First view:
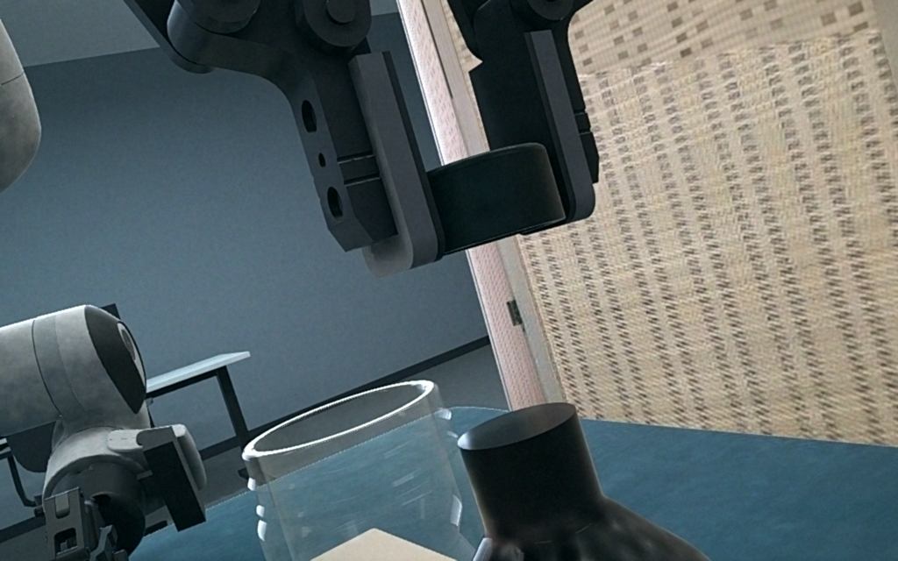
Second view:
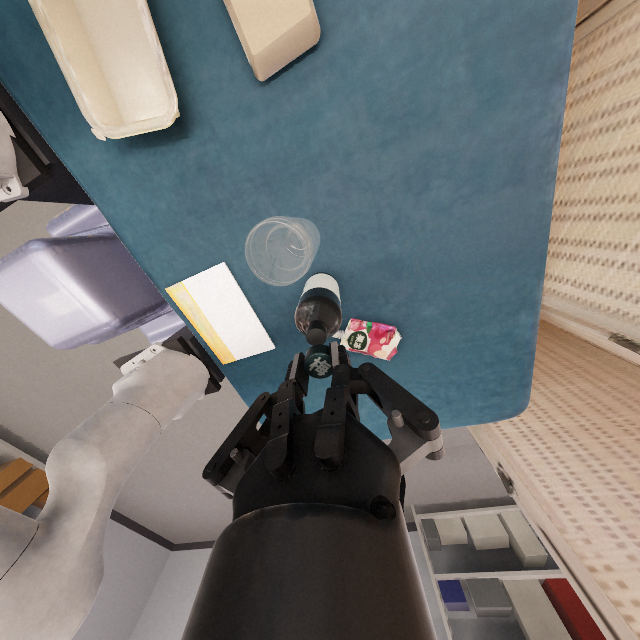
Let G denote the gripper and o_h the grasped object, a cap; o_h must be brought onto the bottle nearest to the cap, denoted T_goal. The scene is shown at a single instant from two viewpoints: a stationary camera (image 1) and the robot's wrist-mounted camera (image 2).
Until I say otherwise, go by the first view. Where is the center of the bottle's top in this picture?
[516, 424]

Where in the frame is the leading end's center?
[491, 240]

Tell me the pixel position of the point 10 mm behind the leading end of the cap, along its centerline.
[476, 191]

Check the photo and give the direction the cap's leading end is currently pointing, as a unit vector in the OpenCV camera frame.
[0.29, 0.96, 0.01]

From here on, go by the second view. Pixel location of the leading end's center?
[320, 357]

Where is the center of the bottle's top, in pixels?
[316, 337]

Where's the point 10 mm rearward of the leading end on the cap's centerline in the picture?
[320, 363]

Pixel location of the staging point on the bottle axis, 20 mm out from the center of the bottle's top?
[314, 347]

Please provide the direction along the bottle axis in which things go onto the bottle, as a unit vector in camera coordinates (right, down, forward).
[0.05, -0.45, 0.89]

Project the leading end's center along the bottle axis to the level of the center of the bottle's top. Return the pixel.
[321, 337]

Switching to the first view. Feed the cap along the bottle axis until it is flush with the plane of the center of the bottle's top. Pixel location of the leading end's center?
[546, 414]

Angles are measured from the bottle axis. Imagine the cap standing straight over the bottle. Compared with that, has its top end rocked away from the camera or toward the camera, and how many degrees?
Away from the camera, 2 degrees.

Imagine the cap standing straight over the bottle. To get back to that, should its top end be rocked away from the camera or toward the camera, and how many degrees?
Toward the camera, 2 degrees.

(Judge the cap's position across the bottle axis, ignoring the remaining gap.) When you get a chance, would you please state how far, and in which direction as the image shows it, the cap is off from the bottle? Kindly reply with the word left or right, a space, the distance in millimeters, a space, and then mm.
right 6.3 mm

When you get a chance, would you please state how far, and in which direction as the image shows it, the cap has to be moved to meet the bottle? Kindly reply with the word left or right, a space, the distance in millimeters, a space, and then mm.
left 6.3 mm

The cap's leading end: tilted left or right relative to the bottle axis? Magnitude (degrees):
1° left

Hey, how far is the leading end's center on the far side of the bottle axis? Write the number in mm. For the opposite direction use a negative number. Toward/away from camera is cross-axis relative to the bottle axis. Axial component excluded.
1.0

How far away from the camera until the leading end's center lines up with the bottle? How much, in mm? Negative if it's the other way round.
-1.0
